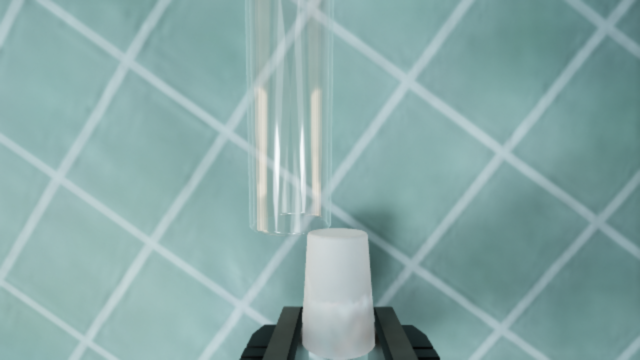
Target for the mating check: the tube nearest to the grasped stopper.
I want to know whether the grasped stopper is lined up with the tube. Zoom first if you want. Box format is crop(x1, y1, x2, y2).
crop(190, 50, 500, 360)
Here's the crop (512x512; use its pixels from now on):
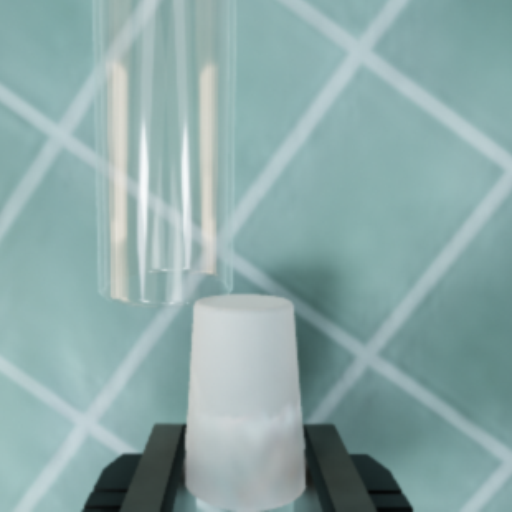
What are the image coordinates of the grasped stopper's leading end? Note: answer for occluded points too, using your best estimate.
(243, 300)
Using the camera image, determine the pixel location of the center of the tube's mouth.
(166, 288)
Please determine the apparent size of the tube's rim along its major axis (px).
122
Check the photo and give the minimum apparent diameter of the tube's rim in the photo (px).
33
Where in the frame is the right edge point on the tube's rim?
(227, 288)
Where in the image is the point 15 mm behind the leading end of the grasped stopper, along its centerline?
(244, 394)
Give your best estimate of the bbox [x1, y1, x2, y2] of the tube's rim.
[104, 273, 226, 306]
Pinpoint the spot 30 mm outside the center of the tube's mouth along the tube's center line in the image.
(167, 474)
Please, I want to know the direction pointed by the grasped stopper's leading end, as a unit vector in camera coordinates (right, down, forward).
[-0.01, -1.00, 0.02]
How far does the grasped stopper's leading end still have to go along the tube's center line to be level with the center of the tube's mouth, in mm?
3.3 mm
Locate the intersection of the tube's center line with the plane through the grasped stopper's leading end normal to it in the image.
(166, 309)
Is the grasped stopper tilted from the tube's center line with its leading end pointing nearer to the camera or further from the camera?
Further
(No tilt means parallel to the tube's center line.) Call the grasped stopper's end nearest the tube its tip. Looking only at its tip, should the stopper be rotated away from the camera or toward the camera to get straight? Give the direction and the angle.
Toward the camera, 8°
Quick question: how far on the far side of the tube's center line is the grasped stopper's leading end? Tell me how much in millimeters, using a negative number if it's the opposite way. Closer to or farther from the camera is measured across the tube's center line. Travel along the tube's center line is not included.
4.7
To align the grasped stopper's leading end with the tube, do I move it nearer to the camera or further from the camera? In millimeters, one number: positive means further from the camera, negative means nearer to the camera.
-4.7
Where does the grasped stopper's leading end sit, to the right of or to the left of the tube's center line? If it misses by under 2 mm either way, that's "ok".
Right
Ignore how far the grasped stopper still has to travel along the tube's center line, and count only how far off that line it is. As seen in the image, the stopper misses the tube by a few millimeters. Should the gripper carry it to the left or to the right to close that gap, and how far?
To the left, 11.9 mm
